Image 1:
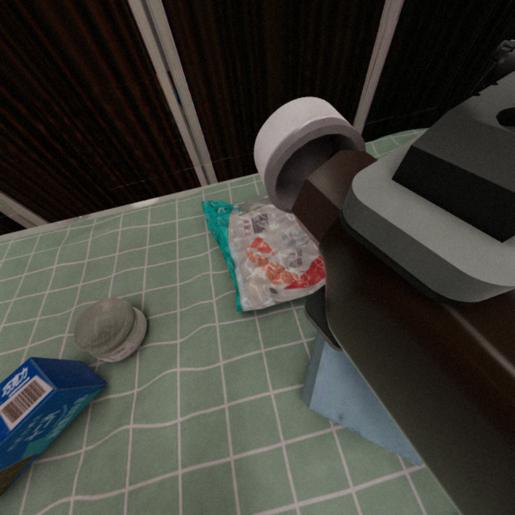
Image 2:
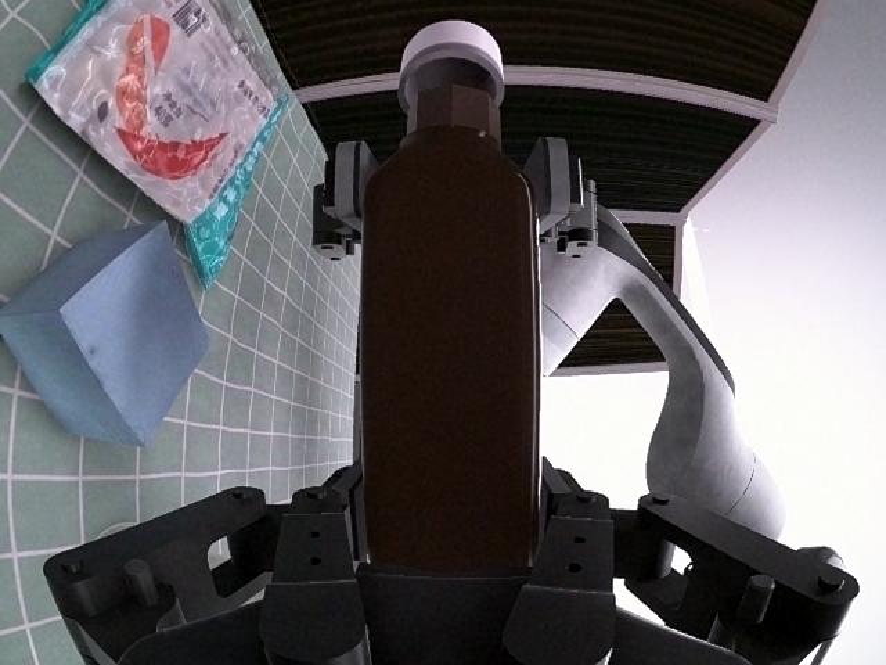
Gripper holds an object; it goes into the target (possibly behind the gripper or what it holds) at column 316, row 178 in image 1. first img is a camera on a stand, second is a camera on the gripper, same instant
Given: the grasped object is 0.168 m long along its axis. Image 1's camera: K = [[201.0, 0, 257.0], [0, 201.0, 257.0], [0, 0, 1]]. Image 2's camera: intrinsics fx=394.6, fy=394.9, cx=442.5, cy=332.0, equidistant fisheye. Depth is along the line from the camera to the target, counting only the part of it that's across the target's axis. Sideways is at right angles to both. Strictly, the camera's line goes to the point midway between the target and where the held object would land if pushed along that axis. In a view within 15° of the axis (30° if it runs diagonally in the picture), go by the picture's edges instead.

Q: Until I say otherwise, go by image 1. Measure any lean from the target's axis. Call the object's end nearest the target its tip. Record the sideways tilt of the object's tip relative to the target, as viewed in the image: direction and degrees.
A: Left, 10.9°
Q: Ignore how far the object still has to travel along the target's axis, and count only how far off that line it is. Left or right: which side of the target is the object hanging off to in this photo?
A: right
